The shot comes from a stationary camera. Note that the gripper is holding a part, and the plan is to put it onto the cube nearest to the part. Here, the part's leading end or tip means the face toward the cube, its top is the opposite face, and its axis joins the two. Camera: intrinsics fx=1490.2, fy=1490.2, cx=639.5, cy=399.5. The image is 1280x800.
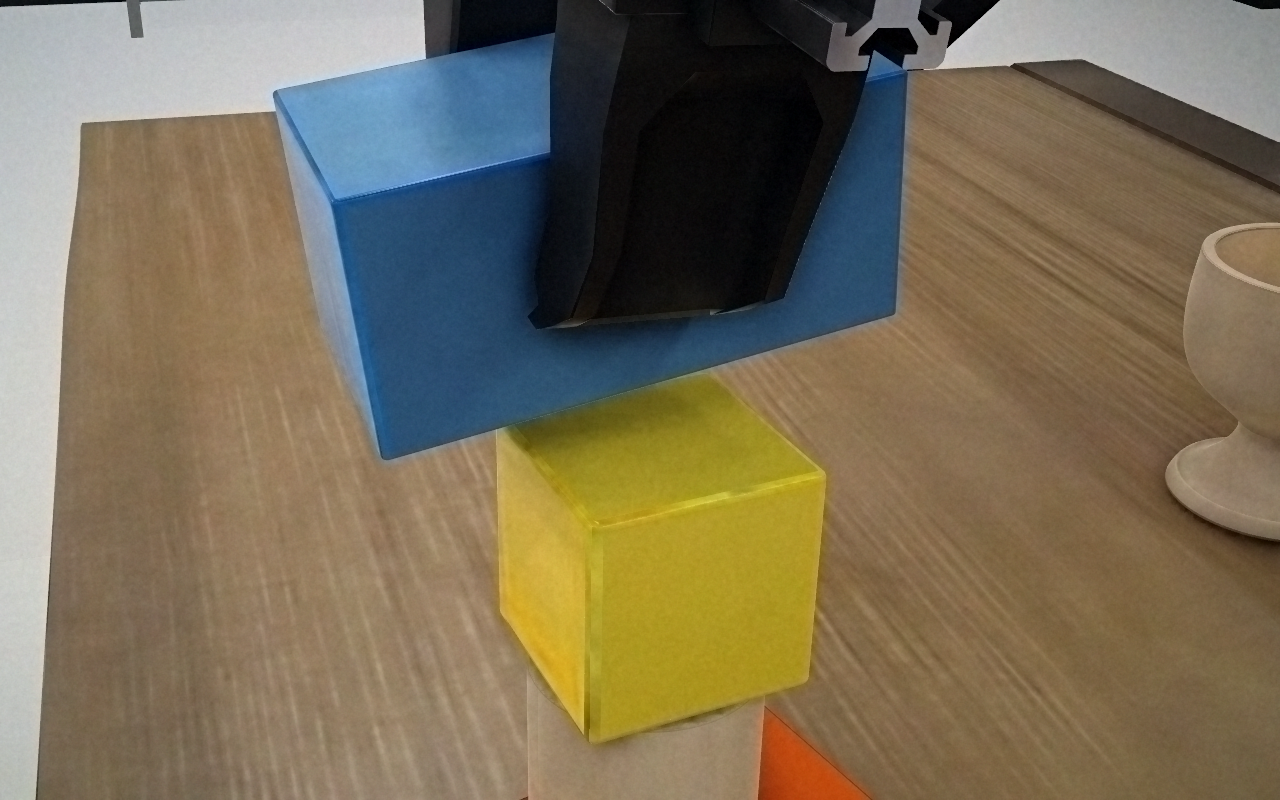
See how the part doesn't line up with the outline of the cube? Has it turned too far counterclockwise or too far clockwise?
clockwise
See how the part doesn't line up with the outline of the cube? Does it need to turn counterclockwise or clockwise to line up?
counterclockwise
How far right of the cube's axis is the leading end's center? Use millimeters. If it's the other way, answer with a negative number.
-6.3
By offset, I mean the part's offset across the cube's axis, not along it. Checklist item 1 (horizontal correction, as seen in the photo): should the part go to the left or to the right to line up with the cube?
Right
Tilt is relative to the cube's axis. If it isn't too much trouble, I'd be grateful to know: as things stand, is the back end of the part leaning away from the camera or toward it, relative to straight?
Toward
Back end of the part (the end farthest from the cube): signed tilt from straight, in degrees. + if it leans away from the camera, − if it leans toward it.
-8.4°
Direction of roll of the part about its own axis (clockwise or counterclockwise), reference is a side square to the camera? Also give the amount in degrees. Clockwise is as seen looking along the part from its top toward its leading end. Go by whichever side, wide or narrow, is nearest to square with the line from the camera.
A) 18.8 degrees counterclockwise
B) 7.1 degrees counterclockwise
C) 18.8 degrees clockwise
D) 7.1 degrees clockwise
A
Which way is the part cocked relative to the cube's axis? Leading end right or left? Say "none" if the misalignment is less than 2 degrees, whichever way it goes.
right
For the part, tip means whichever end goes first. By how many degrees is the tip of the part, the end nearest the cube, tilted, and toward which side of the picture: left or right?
4.5° to the right
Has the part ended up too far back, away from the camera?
Yes
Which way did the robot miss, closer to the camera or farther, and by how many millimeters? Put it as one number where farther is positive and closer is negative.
+8.2 mm
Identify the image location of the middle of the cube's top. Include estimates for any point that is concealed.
[657, 440]
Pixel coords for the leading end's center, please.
[605, 321]
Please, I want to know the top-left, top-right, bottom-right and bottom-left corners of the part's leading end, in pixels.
[320, 325], [781, 208], [900, 317], [382, 463]
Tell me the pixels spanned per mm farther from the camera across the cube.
4.1
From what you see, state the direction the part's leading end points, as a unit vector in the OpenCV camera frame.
[0.06, 0.82, 0.57]
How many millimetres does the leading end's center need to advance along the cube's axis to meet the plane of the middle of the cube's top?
11.2 mm
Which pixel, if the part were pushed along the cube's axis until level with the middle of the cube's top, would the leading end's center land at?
[604, 407]
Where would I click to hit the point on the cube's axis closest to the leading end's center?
[659, 352]
